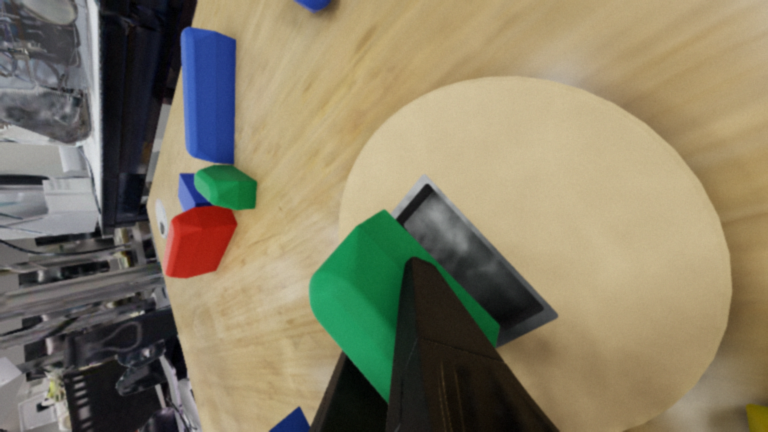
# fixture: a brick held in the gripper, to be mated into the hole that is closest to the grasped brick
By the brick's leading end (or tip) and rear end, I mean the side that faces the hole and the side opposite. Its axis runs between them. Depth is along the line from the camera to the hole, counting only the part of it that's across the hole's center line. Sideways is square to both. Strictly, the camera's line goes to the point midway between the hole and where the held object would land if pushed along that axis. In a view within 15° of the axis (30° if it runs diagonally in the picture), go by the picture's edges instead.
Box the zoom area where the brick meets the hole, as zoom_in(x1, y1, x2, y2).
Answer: zoom_in(280, 92, 620, 432)
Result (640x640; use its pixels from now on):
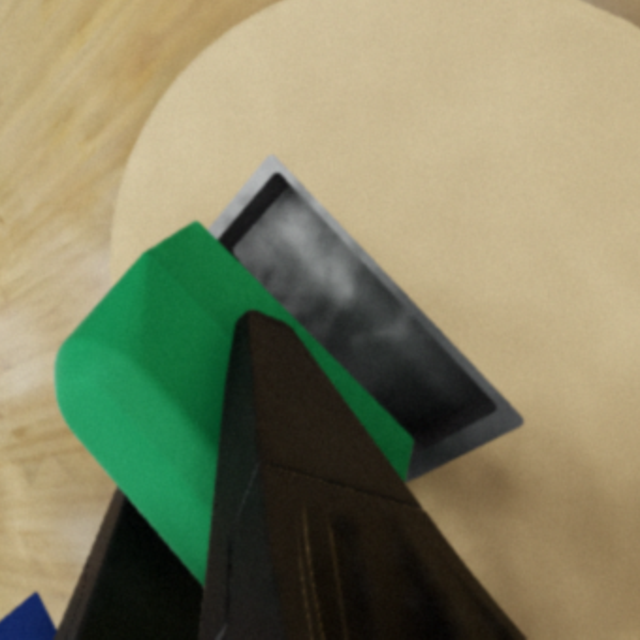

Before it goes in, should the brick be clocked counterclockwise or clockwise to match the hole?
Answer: counterclockwise

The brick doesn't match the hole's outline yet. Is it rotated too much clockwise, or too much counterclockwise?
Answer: It's rotated too much clockwise.

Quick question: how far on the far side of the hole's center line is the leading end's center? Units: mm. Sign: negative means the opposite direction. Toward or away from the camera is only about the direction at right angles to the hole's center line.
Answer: +14.1

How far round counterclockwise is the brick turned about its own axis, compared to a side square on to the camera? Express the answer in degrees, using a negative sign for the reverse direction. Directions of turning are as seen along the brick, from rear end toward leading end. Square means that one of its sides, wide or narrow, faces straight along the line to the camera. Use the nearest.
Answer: -11
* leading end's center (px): (257, 358)
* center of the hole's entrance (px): (322, 319)
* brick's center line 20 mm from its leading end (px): (215, 414)
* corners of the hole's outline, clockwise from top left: (276, 169), (500, 408), (371, 477), (201, 258)
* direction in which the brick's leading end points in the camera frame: [0.52, -0.35, 0.78]
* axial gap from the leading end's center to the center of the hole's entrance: 10.6 mm
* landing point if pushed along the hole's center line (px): (279, 343)
